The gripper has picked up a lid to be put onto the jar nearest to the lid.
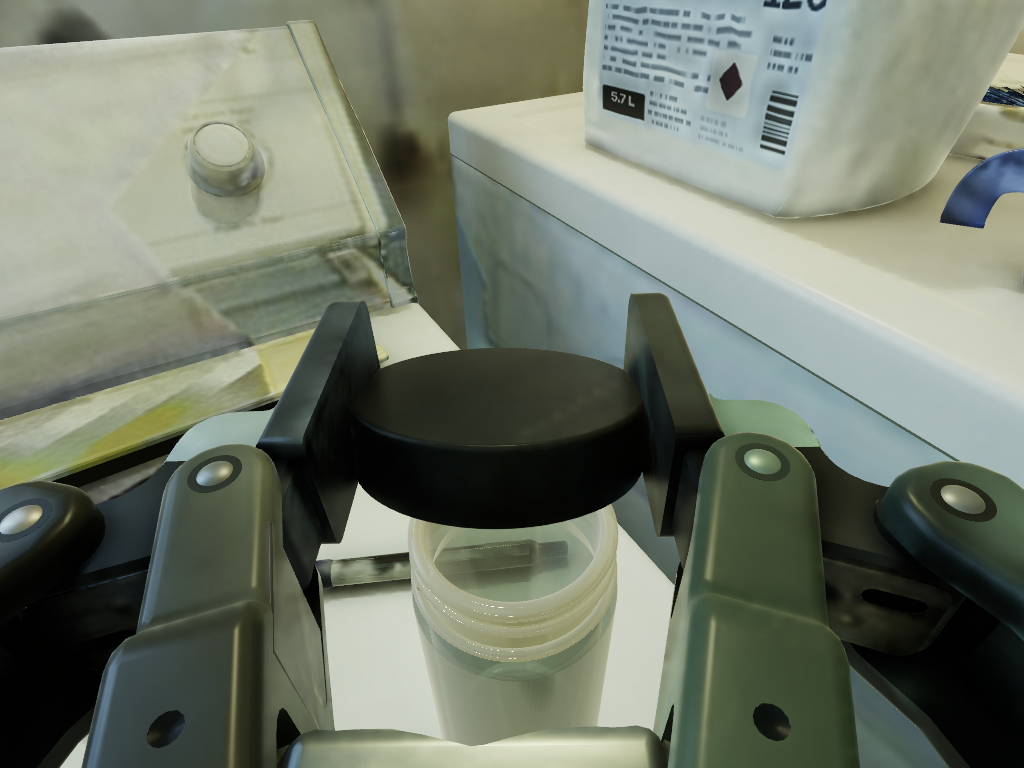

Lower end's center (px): (498, 452)
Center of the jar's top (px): (512, 519)
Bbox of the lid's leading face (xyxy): [354, 403, 642, 530]
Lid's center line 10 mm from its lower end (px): (497, 401)
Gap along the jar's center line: 22.1 mm
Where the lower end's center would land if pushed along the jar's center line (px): (503, 530)

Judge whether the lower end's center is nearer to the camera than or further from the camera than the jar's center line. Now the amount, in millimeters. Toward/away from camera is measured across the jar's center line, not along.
2.6 mm nearer

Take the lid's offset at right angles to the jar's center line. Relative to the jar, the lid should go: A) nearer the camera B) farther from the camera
B

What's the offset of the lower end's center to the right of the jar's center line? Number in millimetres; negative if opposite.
-2.0

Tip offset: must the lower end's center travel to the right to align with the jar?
Yes

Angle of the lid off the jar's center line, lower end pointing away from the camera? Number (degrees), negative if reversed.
-18

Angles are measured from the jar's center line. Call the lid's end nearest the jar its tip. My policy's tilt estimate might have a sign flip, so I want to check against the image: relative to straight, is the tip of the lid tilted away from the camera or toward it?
The tip is tilted toward the camera.

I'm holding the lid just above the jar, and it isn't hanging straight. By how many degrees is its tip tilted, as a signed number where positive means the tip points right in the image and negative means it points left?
-2°

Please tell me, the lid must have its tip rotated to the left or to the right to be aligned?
To the right.
